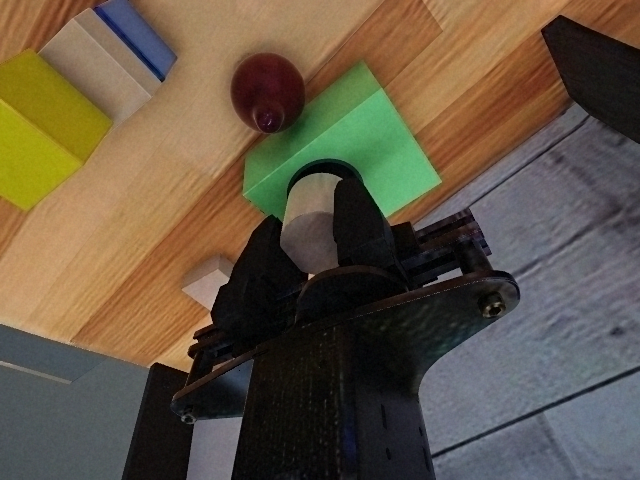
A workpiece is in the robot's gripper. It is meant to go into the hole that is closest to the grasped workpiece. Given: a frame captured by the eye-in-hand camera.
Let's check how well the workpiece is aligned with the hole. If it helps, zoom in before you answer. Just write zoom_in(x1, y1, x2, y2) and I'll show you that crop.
zoom_in(230, 130, 380, 280)
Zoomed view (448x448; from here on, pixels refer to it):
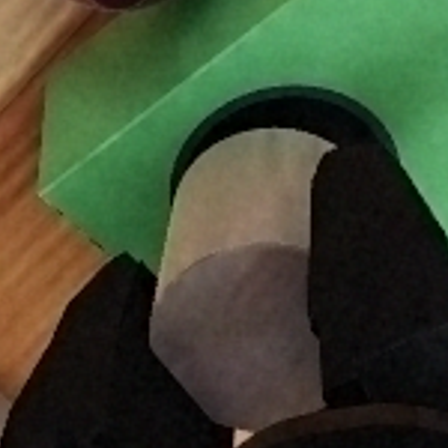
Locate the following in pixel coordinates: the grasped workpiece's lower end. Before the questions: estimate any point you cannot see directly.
(275, 219)
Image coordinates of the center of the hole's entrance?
(286, 189)
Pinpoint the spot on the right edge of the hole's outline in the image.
(388, 168)
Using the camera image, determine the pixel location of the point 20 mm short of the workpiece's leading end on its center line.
(271, 298)
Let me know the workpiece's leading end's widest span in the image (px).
204 px
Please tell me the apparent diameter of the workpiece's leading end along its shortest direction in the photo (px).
176 px
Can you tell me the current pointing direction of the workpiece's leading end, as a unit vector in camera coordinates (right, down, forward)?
[0.03, -0.59, 0.80]
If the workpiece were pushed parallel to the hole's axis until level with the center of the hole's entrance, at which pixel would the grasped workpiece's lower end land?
(269, 190)
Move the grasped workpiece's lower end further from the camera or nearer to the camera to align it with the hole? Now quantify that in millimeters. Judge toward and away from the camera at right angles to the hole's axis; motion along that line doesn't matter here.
further, 0.5 mm
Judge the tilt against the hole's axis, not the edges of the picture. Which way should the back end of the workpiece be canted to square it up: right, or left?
It should be canted right.
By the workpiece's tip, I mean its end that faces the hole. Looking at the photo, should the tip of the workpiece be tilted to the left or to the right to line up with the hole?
To the left.
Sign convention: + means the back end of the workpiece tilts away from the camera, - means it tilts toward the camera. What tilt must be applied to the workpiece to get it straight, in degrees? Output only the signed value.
+6
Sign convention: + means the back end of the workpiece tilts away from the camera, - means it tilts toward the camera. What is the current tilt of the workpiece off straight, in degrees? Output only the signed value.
-6
